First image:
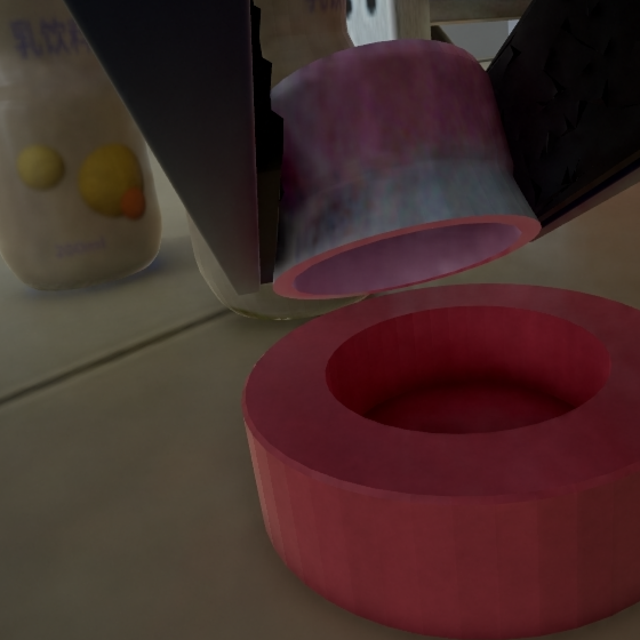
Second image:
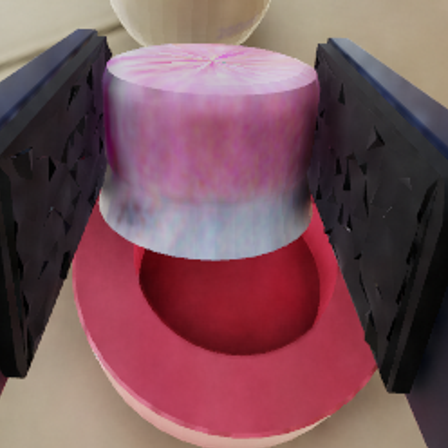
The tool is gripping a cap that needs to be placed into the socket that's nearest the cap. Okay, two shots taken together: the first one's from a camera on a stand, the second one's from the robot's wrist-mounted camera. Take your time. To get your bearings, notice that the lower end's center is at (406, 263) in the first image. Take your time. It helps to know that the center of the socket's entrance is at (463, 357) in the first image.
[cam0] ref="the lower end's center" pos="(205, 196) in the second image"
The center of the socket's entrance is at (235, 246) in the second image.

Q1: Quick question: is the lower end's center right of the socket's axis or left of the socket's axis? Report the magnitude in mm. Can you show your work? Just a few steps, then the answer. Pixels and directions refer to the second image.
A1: Lower end at (205, 196), socket at (235, 246)
Gap along the axis ≈ 15.4 mm
Pushed straight in, it lands at (202, 234)
Its miss has a component of 33.7 px left
Scale that way ≈ 4.82 px/mm
Offset = 33.7 / 4.82 = 7.0 mm
=> 7.0 mm left
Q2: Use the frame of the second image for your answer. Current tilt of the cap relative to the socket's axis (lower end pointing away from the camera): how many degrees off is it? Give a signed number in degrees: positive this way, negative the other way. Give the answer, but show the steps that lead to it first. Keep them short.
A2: Lower end at (205, 196)
20 mm back along its center line: (210, 91)
If it were straight, that would be at (210, 127)
The difference has a component of 47.0 px away from the camera
At about 4.68 px/mm, that's 47.0 / 4.68 = 10.0 mm
Its tail end leans asin(10.0 / 20) = 30° that way, so its lower end points toward the camera
=> -30
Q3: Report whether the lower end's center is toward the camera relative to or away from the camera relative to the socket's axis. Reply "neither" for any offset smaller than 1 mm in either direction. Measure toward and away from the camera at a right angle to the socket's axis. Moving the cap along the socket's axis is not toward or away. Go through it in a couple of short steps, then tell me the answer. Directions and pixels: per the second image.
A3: The second image: lower end at (205, 196), socket at (235, 246)
The first image: lower end at (406, 263), socket at (463, 357)
Let g be the gap along the axis, d the offset away from the second image's camera, and s the offset to the right in the second image
s ≈ -7.0 mm
In the second image it looks 7.7 mm out along the axis: 0.44 g + 0.9 d + 0.07 s = 7.7
In the first image it looks 13.8 mm out along the axis: 0.9 g + 0.43 d + 0.1 s = 13.8
Solving: g = 15.3 mm, d = 1.6 mm
=> away
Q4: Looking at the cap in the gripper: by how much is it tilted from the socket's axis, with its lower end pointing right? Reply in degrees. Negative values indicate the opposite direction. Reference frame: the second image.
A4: 4
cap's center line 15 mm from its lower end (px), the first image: (383, 166)
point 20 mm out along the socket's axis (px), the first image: (454, 228)
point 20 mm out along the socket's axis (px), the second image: (245, 196)
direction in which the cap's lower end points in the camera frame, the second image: [-0.04, 0.94, 0.35]
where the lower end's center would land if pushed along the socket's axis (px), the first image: (415, 359)
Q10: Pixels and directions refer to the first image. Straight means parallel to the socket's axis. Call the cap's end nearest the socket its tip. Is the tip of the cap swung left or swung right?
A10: It's swung right.
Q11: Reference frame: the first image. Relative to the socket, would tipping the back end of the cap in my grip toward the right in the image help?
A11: Yes
